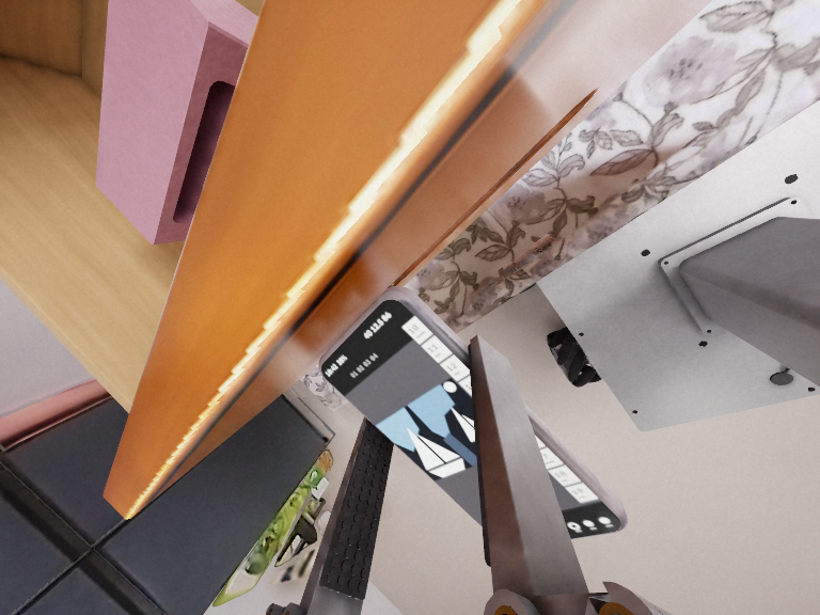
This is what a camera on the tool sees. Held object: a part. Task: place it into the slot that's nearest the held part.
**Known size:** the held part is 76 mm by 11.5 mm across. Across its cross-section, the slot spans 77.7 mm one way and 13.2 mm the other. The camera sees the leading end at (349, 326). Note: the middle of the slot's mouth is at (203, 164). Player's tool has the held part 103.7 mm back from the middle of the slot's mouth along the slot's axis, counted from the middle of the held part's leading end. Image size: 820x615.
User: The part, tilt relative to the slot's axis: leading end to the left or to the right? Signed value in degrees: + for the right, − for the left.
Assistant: -4

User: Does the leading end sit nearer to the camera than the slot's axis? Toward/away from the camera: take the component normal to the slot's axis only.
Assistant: no

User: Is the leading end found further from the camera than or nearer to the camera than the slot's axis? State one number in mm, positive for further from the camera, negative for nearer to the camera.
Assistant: 2.4

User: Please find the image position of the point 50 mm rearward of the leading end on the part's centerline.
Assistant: (419, 393)

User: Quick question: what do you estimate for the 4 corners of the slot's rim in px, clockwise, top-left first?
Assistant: (212, 77), (244, 89), (197, 221), (171, 223)

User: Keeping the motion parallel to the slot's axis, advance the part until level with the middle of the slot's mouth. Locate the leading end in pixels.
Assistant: (205, 167)
